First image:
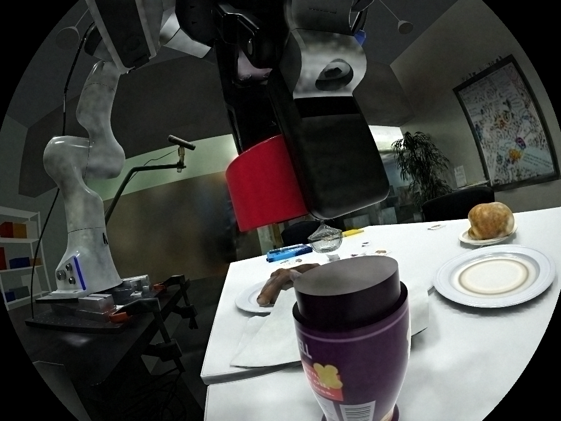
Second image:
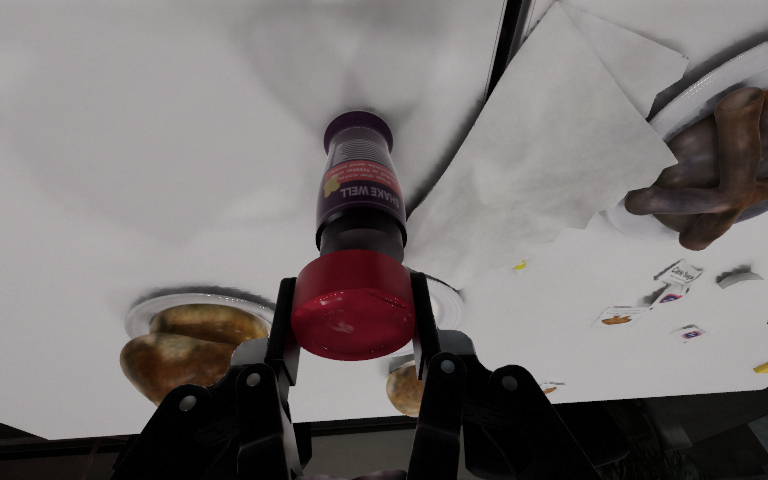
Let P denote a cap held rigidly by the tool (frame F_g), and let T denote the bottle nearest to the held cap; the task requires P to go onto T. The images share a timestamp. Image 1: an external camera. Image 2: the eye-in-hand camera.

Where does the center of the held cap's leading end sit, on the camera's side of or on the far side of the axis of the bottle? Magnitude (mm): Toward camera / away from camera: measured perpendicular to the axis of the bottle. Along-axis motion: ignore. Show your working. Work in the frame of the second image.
The second image: leading end at [354, 289], bottle at [362, 258]
The first image: leading end at [310, 212], bottle at [345, 272]
Let g be the gap along the axis, d the offset away from the second image's camera, and s the offset to the right in the second image
s ≈ -3.9 mm
In the second image it looks 13.2 mm out along the axis: 0.77 g + 0.64 d + 0.01 s = 13.2
In the first image it looks -7.8 mm across the axis (right is positive): 0.9 d - 0.43 s = -7.8
Solving: g = 25.9 mm, d = -10.5 mm
Answer: 10.5 mm to the camera's side

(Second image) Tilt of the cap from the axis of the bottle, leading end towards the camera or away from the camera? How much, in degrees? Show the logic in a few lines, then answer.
If it were straight, the cap would be seen about 55° from end-on
It's seen about 52° from end-on
Its back end leans 55 - 52 = 3° towards the camera, so its leading end points away from the camera
Answer: 3° away
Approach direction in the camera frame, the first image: [0.22, 0.97, -0.05]
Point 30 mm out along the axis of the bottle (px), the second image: [364, 310]
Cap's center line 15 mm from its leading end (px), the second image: [354, 319]
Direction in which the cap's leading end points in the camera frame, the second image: [-0.07, -0.69, 0.72]
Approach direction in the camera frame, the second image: [-0.07, -0.73, 0.68]
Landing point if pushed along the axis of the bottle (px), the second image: [354, 244]
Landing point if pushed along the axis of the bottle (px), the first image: [325, 282]

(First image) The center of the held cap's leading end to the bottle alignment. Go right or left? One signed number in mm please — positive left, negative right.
-8.2
